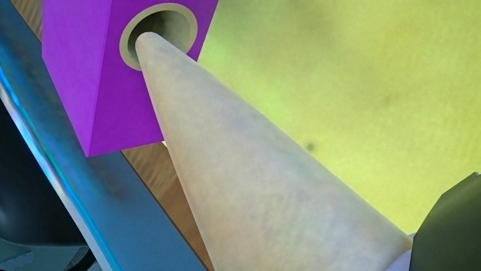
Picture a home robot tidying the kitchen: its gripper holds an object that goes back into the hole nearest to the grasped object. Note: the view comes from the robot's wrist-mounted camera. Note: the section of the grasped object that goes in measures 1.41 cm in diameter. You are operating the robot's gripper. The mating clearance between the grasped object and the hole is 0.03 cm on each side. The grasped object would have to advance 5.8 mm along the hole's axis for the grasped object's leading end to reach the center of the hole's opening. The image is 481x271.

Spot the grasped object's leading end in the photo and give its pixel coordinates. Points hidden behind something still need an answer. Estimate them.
(143, 36)
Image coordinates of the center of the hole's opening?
(160, 39)
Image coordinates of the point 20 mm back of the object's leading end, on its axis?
(197, 115)
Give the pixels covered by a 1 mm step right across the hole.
4.6
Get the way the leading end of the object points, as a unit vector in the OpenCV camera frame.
[-0.55, -0.76, 0.33]
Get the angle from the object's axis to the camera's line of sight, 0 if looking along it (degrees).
52
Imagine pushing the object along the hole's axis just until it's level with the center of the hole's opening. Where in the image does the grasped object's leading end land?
(131, 18)
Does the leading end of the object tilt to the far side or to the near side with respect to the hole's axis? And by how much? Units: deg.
7 degrees to the near side
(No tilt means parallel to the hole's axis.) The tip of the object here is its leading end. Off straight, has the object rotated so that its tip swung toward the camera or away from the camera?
Toward the camera
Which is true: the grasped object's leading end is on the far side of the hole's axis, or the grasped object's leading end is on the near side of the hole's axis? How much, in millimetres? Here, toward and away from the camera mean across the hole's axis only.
8.9 mm to the near side
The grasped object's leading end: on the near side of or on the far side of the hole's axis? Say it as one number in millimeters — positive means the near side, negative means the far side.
8.9
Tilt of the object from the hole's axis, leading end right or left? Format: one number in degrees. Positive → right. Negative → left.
-1
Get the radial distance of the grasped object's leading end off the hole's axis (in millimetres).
9.3
